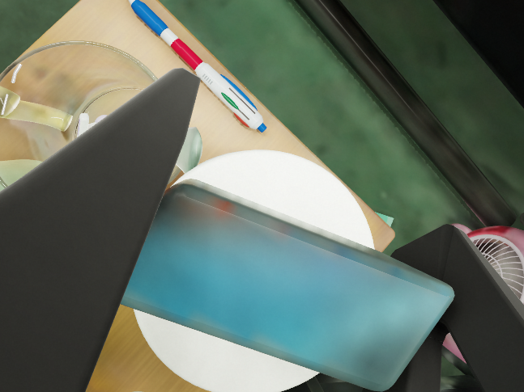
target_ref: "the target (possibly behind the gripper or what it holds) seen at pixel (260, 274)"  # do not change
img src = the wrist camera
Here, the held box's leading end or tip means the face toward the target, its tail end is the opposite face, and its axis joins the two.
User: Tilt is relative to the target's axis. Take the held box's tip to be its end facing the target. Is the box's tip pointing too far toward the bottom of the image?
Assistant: Yes

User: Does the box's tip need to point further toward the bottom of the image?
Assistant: No

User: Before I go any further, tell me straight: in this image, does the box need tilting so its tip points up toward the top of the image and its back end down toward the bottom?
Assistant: Yes

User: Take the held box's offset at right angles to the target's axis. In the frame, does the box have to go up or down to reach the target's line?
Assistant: It has to go down in the frame.

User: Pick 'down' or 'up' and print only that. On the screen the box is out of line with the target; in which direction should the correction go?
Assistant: down

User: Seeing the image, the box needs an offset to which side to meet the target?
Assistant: The right

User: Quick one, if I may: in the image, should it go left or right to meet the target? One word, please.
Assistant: right
